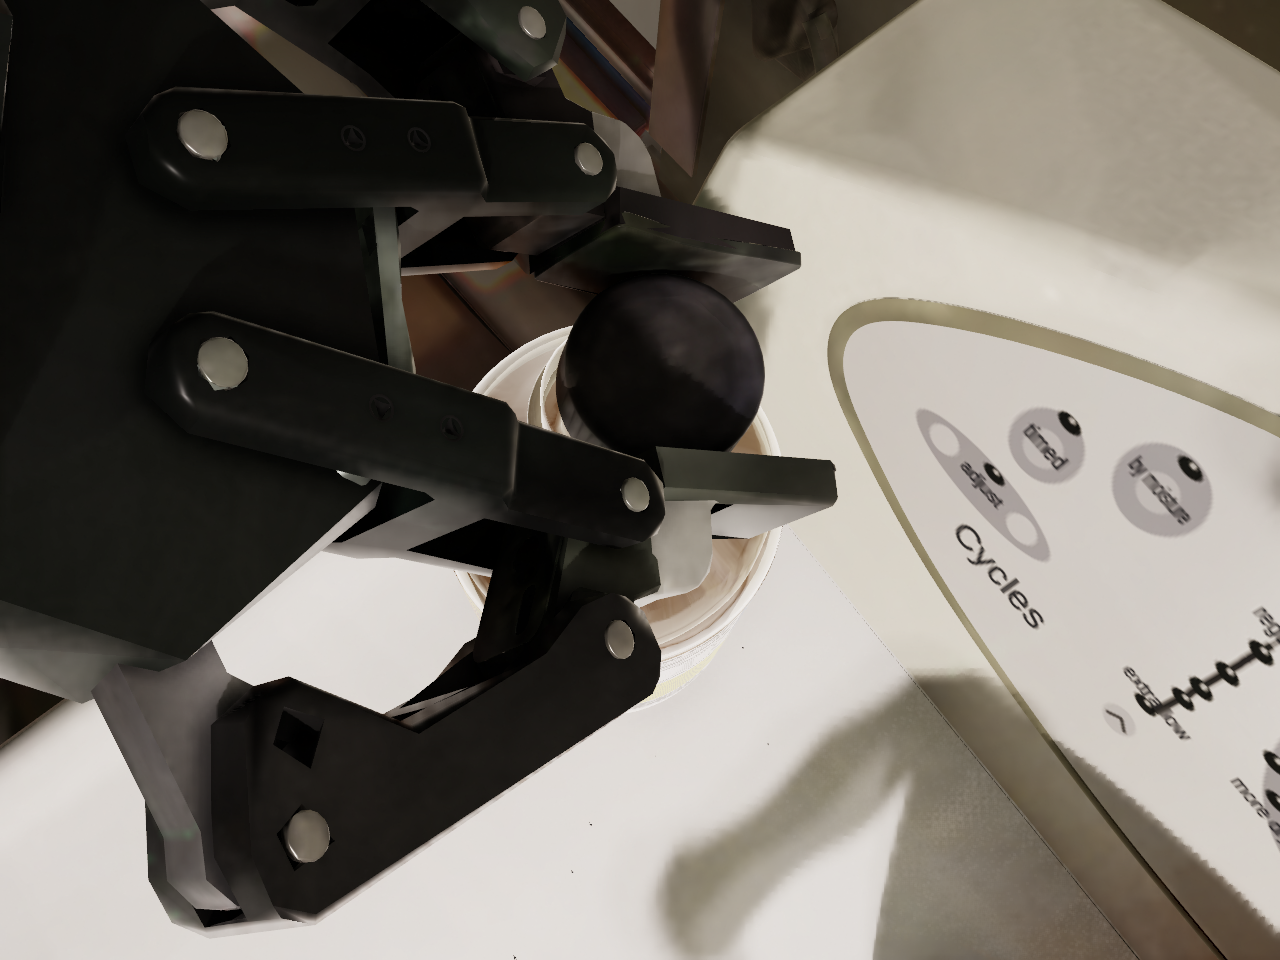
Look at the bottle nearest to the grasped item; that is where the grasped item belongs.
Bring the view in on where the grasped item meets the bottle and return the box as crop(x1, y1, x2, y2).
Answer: crop(460, 240, 890, 670)
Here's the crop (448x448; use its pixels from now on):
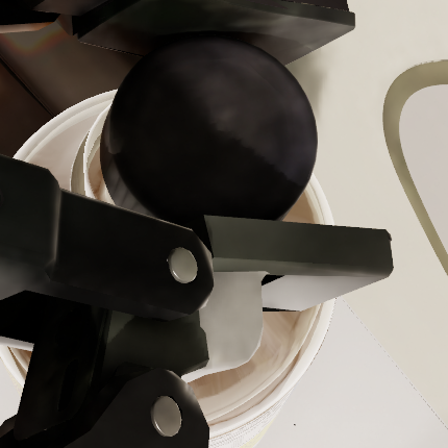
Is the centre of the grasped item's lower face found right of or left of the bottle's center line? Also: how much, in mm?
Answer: right, 5.5 mm
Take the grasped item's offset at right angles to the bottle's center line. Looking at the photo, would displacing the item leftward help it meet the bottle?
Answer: Yes
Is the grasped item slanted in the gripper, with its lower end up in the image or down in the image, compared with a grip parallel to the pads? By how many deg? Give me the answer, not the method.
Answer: 0 degrees
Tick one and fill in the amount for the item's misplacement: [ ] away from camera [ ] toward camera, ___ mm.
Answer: Toward camera, 1.0 mm
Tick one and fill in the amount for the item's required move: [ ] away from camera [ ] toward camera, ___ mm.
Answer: Away from camera, 1.0 mm
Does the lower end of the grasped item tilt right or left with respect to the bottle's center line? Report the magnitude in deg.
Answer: left, 7 degrees
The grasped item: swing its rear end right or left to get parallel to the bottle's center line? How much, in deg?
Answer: left, 7 degrees
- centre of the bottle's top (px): [164, 158]
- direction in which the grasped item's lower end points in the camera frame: [-0.16, 0.24, 0.96]
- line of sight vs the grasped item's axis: 20 degrees
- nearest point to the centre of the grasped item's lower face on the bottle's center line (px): [165, 146]
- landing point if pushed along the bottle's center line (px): [200, 168]
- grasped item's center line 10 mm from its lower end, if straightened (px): [204, 133]
